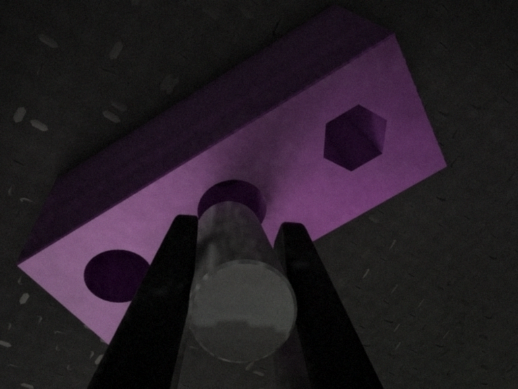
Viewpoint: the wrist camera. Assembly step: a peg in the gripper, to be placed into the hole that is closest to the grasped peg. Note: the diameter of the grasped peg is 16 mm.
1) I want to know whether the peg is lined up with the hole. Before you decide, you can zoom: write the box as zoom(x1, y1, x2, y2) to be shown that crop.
zoom(0, 89, 300, 389)
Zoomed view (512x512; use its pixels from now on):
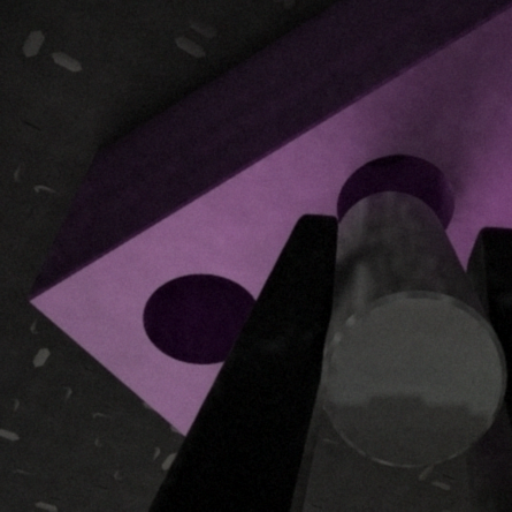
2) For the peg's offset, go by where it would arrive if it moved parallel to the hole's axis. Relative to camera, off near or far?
Far
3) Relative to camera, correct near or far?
Near
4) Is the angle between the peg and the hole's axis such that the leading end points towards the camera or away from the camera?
away
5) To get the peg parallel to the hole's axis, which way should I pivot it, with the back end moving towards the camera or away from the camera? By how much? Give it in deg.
20.1 deg away
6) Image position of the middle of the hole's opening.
(396, 207)
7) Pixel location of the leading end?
(390, 245)
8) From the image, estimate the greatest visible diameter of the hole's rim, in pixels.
119
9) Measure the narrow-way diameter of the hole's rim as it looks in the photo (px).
100
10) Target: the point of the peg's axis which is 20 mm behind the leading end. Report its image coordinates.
(397, 285)
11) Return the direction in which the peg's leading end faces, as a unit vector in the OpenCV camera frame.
[-0.11, -0.16, 0.98]
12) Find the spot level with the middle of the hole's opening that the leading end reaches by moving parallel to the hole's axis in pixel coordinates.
(387, 227)
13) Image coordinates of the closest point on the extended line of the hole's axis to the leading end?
(399, 224)
